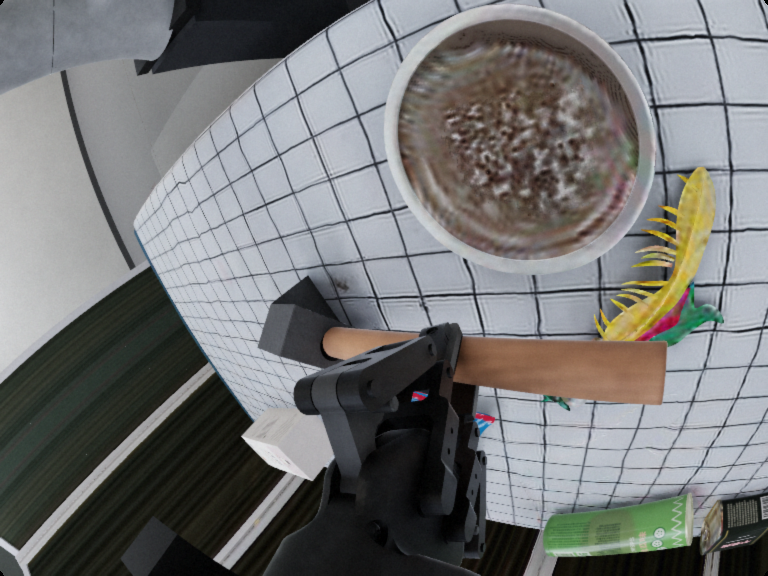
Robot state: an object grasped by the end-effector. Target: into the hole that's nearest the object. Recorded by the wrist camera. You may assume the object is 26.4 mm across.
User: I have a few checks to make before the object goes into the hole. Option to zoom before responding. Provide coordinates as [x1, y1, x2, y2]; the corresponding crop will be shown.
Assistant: [300, 280, 400, 380]
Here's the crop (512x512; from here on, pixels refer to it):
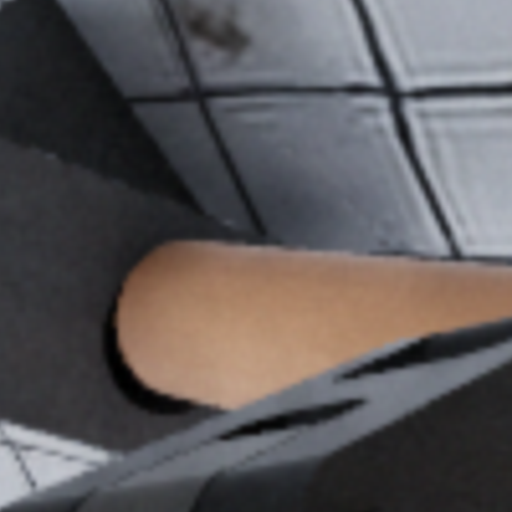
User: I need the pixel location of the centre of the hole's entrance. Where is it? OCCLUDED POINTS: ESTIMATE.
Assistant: [173, 336]
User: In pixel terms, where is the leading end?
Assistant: [182, 318]
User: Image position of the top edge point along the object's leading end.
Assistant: [196, 241]
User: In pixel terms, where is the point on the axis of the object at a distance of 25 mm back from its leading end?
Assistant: [266, 331]
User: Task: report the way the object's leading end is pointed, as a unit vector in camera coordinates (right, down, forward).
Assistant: [-0.65, 0.05, 0.76]
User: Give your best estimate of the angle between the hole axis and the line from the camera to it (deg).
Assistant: 32.3°
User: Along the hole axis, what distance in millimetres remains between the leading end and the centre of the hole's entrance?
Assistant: 1.3 mm
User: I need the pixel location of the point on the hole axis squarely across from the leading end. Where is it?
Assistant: [177, 336]
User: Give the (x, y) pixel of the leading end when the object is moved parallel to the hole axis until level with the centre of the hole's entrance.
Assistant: [178, 317]
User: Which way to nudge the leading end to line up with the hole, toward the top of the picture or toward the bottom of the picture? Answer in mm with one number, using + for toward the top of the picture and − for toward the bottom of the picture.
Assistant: -3.3
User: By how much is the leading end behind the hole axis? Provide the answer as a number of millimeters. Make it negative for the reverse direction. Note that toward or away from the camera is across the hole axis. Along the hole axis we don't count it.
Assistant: 0.2
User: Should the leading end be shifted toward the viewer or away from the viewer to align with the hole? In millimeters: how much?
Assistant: toward, 0.2 mm
